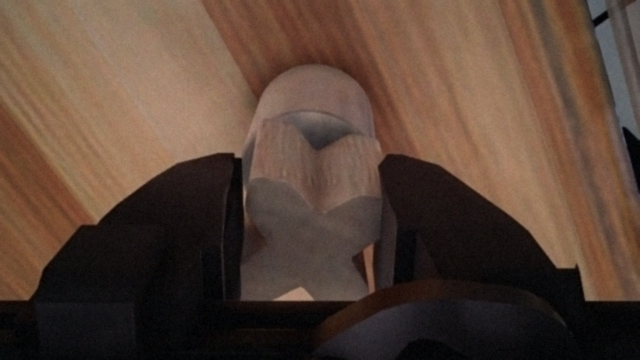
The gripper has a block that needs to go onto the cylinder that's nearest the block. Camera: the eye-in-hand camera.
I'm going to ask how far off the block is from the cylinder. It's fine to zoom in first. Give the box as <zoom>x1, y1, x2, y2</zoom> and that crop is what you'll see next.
<zoom>190, 40, 460, 310</zoom>
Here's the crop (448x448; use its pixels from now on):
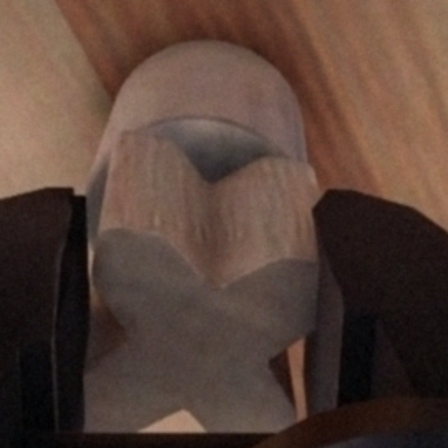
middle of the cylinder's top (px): (196, 223)
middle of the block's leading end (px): (197, 237)
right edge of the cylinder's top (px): (312, 235)
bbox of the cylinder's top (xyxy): [81, 115, 313, 319]
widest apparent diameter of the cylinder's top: 231 px
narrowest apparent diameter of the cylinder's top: 203 px
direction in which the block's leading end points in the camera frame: [-0.02, -0.47, 0.88]
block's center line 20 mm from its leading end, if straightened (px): (187, 330)
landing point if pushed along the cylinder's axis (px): (198, 224)
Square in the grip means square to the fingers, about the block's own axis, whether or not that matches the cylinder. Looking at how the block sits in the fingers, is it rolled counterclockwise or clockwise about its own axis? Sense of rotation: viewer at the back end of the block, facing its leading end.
clockwise
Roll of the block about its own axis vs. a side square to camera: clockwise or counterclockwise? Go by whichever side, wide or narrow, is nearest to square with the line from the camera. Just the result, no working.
clockwise
